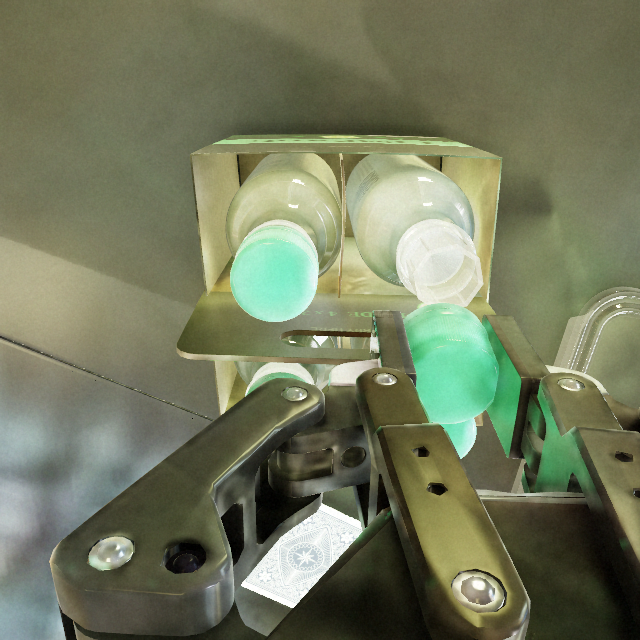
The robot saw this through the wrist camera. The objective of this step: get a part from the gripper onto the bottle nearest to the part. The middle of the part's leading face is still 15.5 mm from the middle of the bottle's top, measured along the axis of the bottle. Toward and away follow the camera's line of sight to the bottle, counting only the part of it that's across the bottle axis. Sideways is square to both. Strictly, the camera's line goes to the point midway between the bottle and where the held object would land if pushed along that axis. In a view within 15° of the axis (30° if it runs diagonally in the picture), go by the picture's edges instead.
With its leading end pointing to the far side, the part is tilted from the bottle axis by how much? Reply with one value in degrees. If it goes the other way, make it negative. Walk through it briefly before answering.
If it were straight, the part would be seen about 25° from end-on
It's seen about 33° from end-on
Its tail end leans 33 - 25 = 8° to the far side, so its leading end points to the near side
Final answer: -8
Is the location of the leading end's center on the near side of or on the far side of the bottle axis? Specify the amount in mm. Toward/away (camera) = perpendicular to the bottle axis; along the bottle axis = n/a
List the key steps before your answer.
Leading end at (438, 342), bottle at (448, 278)
Gap along the axis ≈ 15.5 mm
Pushed straight on, it lands at (429, 322)
Its miss has a component of 28.8 px to the far side
Scale that way ≈ 3.12 px/mm
Offset = 28.8 / 3.12 = 9.2 mm
Final answer: Far side, 9.2 mm
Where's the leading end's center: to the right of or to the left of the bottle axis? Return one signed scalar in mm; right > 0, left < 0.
-11.2
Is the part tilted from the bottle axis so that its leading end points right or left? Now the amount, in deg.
Right, 6°
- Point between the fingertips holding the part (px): (437, 344)
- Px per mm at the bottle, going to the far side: 3.2
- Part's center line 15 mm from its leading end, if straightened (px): (449, 365)
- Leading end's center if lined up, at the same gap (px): (459, 295)
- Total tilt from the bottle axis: 9°
